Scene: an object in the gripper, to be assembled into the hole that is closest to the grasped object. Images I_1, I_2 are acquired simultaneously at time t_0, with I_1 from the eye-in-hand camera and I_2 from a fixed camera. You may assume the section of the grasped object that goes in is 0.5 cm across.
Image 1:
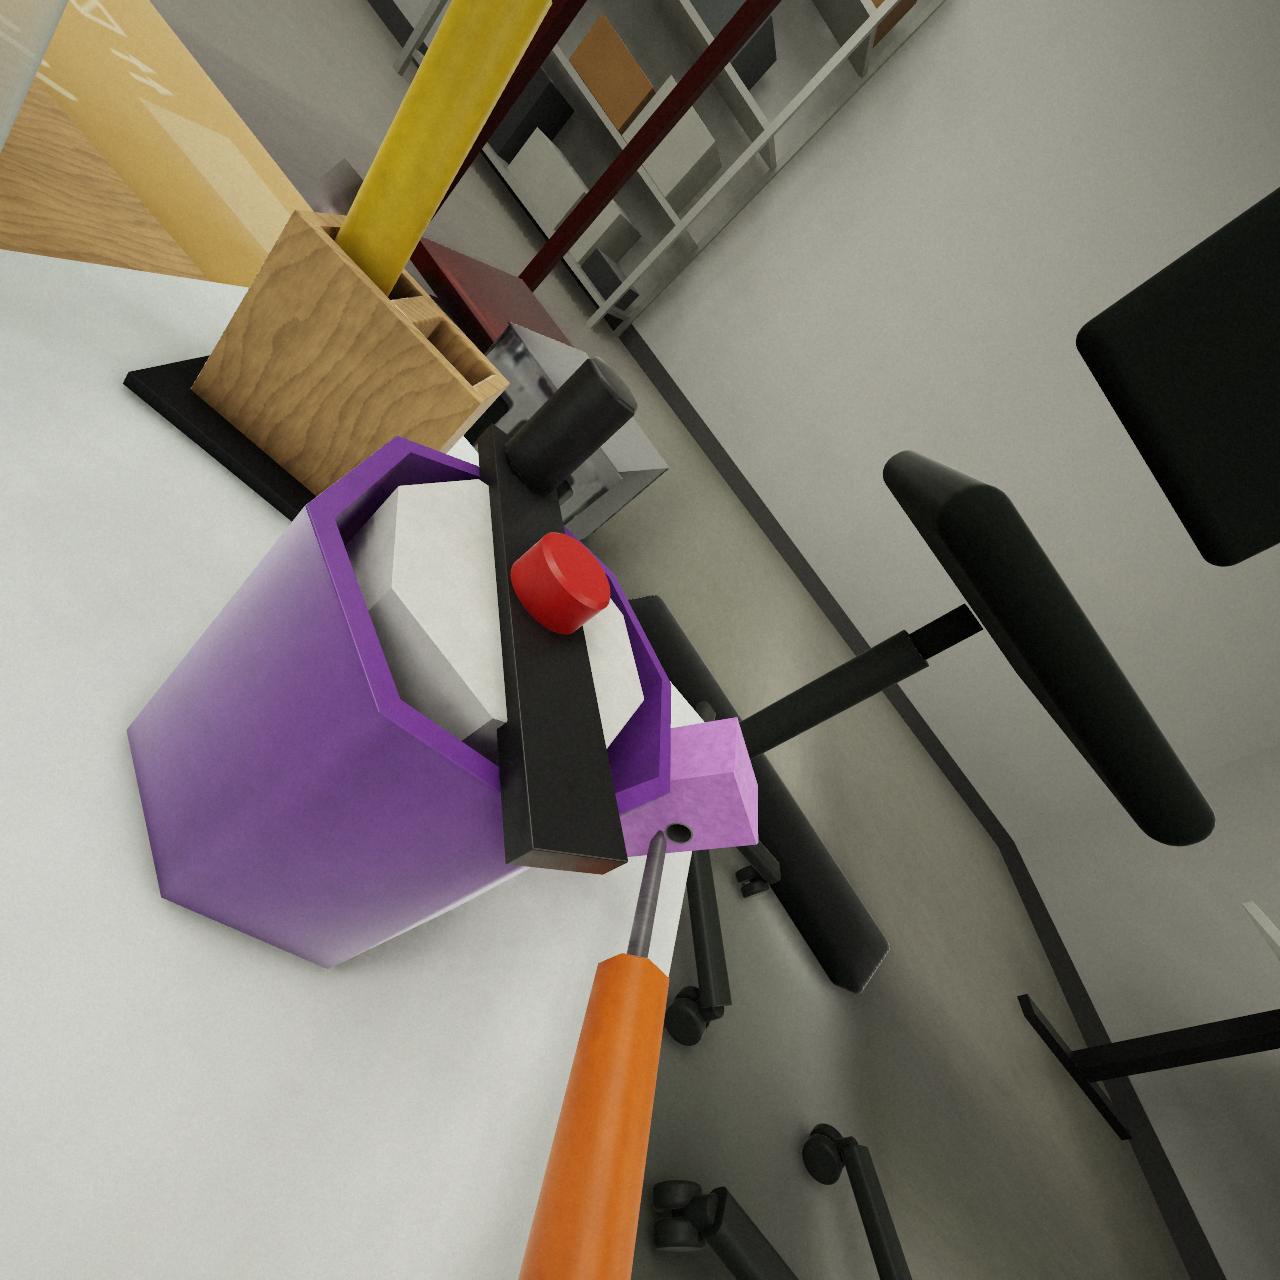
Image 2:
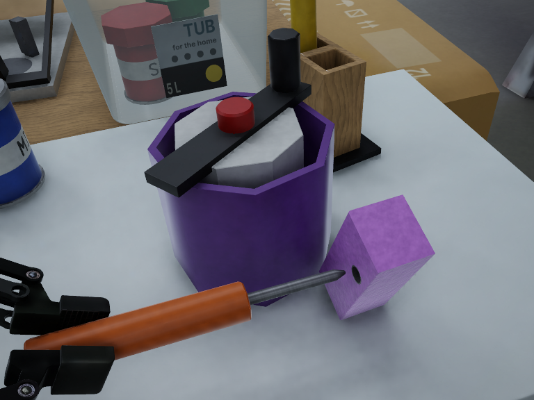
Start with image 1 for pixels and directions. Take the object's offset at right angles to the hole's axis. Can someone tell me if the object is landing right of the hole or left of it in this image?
It's landing left of it.
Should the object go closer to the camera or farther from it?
Farther
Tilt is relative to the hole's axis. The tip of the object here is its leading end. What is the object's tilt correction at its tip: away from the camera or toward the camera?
The tip needs 3° toward the camera.
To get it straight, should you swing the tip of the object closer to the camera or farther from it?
closer
